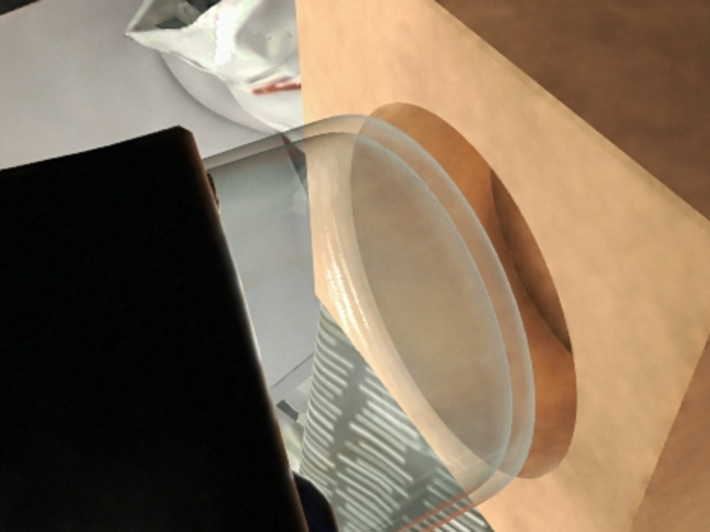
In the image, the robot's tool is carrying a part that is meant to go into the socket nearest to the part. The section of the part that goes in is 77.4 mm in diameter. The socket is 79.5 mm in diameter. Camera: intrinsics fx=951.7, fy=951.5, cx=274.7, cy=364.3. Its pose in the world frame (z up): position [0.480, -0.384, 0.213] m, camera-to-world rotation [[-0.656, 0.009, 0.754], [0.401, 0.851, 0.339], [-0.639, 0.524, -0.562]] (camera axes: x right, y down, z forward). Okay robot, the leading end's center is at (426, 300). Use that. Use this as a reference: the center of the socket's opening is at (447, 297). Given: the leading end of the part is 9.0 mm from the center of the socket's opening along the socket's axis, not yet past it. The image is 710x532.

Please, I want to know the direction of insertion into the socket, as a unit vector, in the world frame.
[-0.42, 0.11, -0.90]

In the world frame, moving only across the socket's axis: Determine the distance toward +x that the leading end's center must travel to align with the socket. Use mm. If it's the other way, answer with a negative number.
9

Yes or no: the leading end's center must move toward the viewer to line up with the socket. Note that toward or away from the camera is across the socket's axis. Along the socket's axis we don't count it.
no

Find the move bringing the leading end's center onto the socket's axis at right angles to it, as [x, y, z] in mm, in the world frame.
[9.0, 4.5, -3.6]

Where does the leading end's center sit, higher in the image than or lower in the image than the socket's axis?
higher

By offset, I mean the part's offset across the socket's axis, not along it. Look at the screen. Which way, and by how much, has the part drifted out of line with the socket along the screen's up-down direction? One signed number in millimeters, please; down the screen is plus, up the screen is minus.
-1 mm

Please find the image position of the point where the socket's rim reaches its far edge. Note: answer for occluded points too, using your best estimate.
(384, 324)

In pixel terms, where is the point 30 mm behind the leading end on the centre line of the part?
(283, 361)

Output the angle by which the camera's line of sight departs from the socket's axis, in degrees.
66 degrees

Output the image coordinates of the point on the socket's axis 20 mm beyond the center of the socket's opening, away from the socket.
(360, 335)

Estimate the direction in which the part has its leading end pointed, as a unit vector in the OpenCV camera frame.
[0.89, -0.38, 0.23]

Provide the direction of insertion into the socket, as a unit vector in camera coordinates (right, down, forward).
[0.89, -0.39, 0.23]

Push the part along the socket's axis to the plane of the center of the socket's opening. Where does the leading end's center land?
(467, 282)

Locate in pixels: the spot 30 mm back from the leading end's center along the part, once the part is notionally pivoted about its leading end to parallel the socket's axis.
(284, 362)

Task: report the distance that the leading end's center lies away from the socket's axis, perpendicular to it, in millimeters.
11 mm
